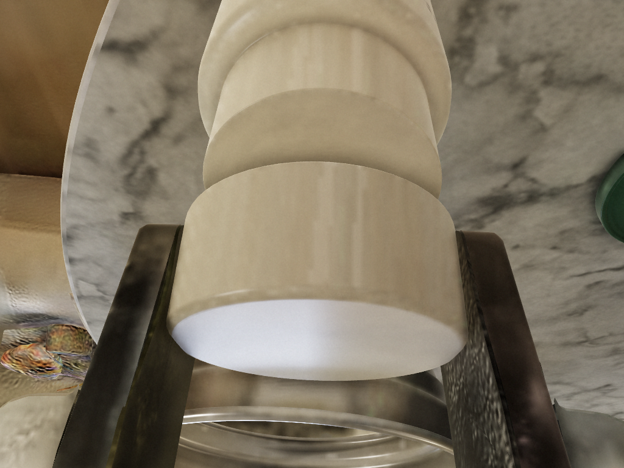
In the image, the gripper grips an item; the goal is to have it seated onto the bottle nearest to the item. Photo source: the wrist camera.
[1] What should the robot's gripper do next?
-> Swing the item's rear end 10 deg closer to the camera, pivoting on its leading end. Move the item 6 mm closer to the camera. Then push it straight on.
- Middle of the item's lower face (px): (319, 243)
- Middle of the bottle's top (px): (322, 194)
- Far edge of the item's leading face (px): (318, 293)
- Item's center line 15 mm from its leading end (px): (317, 328)
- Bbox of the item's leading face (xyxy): [185, 160, 454, 293]
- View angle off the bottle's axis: 46 deg
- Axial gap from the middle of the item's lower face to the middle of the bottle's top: 6 mm
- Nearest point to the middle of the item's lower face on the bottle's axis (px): (321, 222)
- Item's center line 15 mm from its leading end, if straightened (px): (317, 321)
